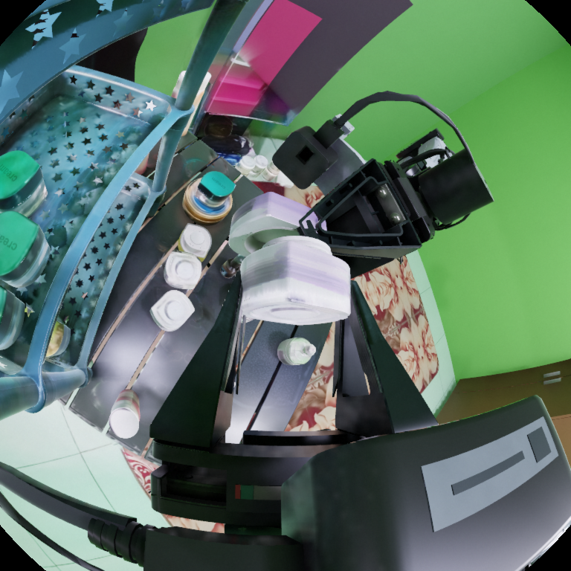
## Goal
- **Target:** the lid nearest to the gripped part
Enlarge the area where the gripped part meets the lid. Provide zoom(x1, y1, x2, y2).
zoom(210, 190, 400, 380)
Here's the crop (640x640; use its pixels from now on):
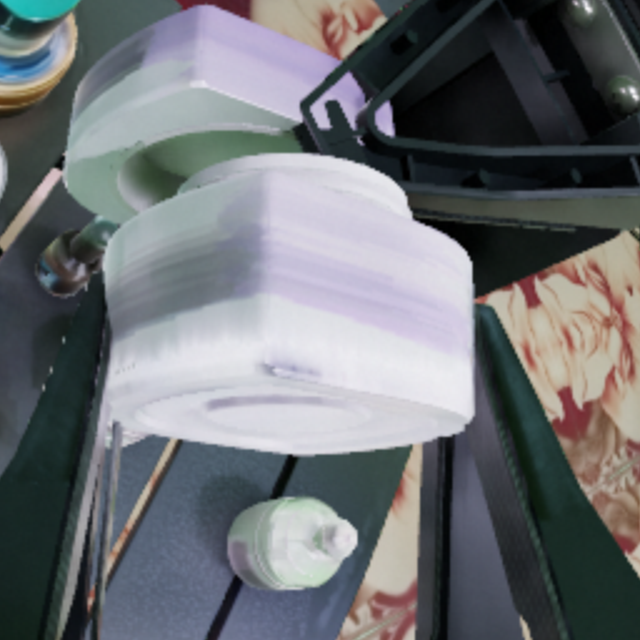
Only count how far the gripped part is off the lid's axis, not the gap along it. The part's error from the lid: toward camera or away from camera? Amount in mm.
Toward camera, 8.3 mm.
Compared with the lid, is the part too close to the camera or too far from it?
Too close
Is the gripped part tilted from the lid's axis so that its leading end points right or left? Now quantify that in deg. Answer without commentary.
1° right
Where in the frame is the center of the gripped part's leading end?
(291, 208)
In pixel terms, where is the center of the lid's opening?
(231, 189)
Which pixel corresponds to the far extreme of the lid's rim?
(234, 236)
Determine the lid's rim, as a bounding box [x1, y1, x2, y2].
[117, 131, 346, 236]
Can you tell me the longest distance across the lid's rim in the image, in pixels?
229
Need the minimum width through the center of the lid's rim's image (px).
104
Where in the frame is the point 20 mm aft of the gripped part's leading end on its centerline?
(288, 334)
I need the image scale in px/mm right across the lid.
6.0
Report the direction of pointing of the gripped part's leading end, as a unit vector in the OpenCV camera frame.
[0.03, -0.95, 0.30]
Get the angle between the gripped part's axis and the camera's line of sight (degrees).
65
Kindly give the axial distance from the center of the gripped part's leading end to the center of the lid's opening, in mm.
7.2
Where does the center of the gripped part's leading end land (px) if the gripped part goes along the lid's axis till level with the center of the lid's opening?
(291, 166)
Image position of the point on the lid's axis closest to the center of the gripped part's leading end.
(230, 229)
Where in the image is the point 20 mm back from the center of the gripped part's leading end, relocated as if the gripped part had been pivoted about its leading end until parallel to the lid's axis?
(291, 333)
